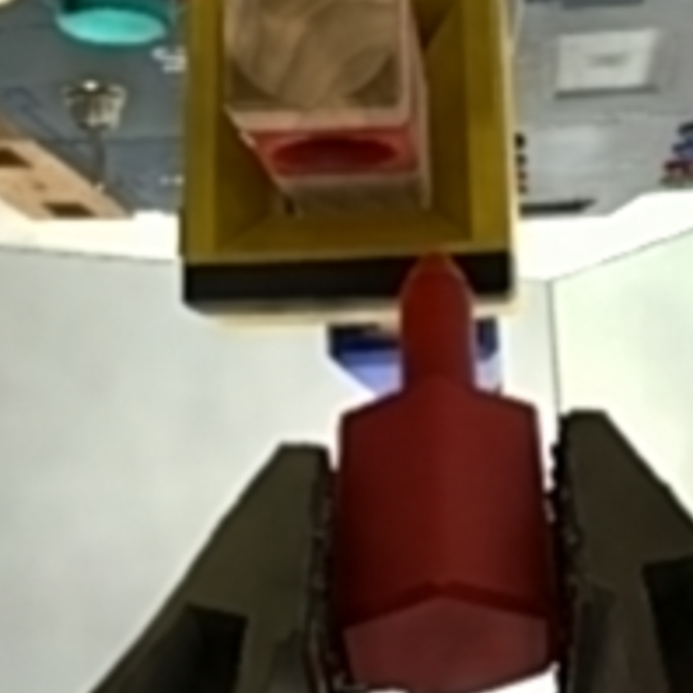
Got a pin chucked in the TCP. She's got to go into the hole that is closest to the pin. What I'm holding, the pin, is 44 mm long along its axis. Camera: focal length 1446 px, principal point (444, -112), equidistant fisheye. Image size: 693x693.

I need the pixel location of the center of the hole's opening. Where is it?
(333, 153)
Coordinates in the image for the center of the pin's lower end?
(435, 261)
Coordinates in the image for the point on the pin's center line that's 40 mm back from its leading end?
(446, 611)
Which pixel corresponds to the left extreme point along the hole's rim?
(274, 154)
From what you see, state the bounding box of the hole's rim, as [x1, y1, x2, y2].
[274, 138, 392, 166]
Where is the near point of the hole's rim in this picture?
(331, 138)
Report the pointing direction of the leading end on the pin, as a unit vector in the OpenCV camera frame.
[-0.03, -0.50, 0.87]
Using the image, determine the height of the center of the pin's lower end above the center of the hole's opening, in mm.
10.7 mm
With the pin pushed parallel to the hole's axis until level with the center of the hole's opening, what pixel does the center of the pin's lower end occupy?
(431, 156)
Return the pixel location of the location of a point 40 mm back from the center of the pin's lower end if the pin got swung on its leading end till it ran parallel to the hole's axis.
(450, 670)
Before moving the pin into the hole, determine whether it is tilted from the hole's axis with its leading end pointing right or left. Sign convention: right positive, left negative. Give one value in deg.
+1.4
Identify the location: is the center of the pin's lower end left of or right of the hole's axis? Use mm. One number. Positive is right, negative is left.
+9.6
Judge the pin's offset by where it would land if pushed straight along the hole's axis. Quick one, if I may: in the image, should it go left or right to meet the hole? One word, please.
left
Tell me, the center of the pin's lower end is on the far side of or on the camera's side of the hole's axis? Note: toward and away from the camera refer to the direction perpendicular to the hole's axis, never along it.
far side
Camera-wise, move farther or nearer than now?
Nearer
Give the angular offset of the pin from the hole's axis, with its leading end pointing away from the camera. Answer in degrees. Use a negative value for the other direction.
+36.1
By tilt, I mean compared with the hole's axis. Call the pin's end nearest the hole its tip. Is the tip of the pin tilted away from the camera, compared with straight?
Yes
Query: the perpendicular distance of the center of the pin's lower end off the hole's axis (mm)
9.9 mm
